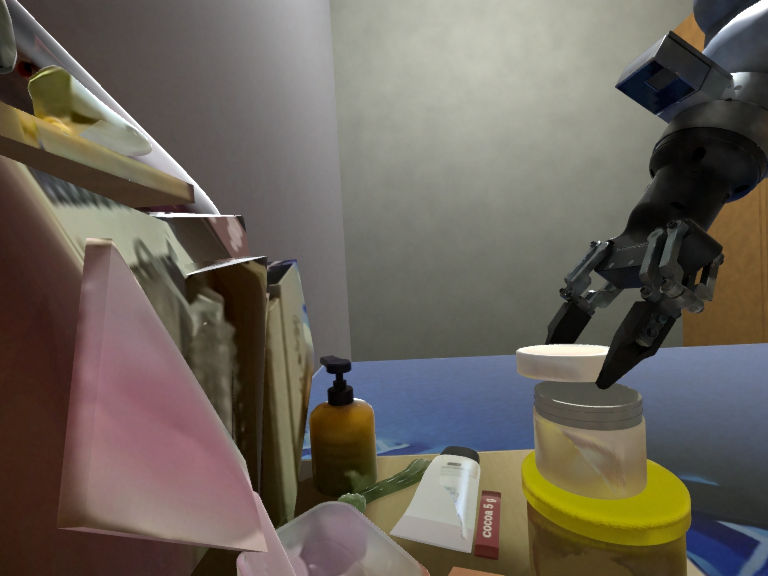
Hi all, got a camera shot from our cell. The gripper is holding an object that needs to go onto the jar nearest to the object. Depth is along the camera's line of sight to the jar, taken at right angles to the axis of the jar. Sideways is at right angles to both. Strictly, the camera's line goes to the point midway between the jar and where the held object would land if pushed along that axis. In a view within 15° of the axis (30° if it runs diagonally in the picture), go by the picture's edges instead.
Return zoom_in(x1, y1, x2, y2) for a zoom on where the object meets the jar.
zoom_in(450, 270, 680, 500)
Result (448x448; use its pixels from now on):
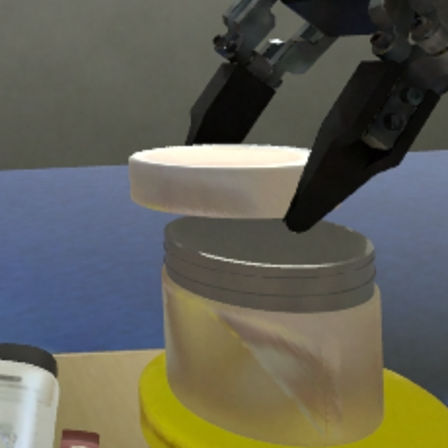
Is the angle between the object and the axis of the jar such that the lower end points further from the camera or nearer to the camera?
nearer
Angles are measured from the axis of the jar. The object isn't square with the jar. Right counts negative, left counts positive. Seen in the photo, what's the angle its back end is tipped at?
2°
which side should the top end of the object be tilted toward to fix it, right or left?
right
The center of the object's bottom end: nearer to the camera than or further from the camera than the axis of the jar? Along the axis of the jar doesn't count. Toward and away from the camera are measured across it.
further
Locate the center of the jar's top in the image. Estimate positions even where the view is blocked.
(262, 235)
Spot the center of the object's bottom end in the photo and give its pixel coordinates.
(230, 199)
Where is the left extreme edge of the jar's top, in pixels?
(163, 228)
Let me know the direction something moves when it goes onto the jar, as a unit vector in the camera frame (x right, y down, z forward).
[0.06, 1.00, 0.03]
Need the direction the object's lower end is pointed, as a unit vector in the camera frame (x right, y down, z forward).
[0.05, 1.00, -0.04]
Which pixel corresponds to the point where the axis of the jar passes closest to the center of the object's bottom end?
(261, 216)
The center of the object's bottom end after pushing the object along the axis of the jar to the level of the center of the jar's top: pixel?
(231, 216)
